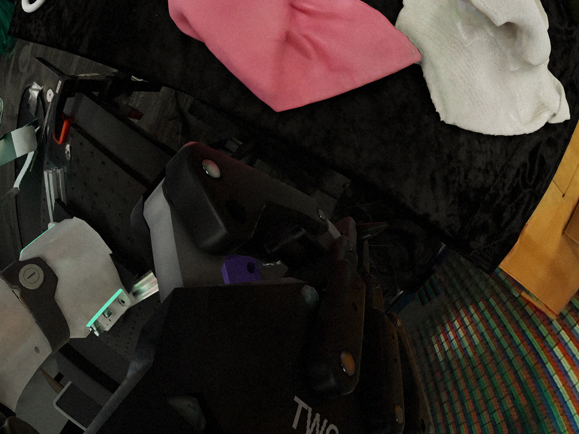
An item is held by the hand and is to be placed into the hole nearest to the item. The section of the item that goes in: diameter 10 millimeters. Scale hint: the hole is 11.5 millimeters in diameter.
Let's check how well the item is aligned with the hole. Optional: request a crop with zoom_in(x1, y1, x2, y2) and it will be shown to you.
zoom_in(190, 230, 290, 330)
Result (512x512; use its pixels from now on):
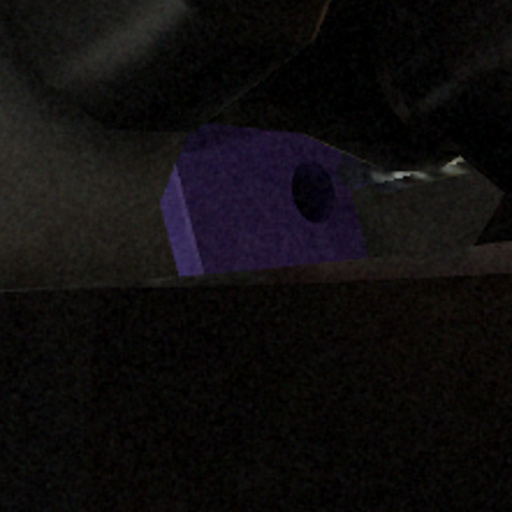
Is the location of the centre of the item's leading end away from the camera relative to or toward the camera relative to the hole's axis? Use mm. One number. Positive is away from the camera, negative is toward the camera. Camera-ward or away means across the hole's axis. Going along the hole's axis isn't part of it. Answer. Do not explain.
0.4
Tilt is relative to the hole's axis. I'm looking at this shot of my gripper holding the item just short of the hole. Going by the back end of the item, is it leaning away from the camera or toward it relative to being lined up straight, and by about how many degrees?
Toward the camera, 24°
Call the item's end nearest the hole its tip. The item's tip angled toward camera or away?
away
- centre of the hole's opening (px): x=313, y=191
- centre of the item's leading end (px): x=352, y=171
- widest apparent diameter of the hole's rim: 64 px
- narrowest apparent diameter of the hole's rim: 42 px
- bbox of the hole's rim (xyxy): [291, 160, 335, 223]
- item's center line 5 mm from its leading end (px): x=364, y=168
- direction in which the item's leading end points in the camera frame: [-0.51, 0.27, 0.81]
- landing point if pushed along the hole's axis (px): x=312, y=180
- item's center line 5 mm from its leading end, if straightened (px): x=373, y=167
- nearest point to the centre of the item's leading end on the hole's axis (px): x=353, y=183
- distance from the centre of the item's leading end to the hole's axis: 2.0 mm
